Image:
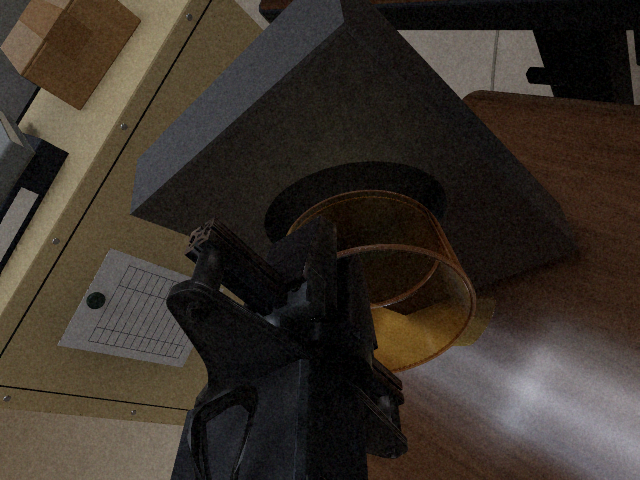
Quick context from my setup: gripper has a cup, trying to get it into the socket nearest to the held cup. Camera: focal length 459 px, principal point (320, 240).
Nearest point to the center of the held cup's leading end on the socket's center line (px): (359, 244)
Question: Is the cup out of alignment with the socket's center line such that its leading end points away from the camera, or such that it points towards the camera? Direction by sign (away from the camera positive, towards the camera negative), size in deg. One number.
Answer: +17.6
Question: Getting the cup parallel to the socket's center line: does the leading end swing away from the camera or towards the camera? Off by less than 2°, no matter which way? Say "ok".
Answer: Towards
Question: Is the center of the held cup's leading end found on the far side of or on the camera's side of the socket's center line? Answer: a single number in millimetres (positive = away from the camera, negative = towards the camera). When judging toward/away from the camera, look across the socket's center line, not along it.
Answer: +10.4
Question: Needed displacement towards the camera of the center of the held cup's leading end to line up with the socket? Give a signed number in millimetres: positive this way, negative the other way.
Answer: +10.4
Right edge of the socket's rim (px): (446, 206)
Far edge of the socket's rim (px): (362, 262)
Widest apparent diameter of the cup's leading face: 162 px
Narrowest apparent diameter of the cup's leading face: 117 px
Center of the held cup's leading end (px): (362, 254)
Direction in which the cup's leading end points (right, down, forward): [-0.05, -0.66, 0.75]
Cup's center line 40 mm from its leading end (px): (373, 320)
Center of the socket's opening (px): (355, 221)
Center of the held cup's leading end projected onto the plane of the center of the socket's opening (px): (358, 232)
